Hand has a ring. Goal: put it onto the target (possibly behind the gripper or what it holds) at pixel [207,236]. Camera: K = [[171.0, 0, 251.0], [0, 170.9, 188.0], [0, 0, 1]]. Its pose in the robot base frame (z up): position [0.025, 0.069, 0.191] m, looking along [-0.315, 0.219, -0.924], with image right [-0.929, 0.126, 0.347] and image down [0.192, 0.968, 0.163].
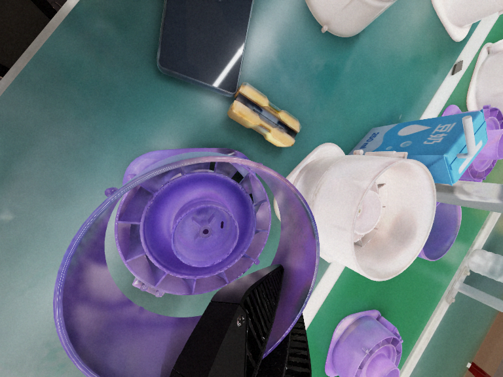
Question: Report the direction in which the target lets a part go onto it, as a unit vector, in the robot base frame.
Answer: [0.00, 0.00, -1.00]
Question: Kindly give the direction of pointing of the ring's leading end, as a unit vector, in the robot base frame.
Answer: [0.02, 0.02, -1.00]
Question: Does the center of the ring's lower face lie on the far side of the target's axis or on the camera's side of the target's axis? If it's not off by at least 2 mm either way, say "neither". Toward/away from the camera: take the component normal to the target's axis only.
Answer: neither
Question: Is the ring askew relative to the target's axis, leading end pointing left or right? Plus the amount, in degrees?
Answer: Left, 1 deg
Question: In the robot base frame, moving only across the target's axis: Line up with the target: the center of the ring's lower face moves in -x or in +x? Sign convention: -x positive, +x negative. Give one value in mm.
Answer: -0.4
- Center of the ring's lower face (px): (208, 239)
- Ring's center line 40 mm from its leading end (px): (218, 271)
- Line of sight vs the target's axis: 25 deg
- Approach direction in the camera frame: [-0.35, -0.16, 0.92]
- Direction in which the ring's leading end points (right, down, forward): [-0.37, -0.14, 0.92]
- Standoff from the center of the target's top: 3.3 mm
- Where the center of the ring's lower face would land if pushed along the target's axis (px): (207, 237)
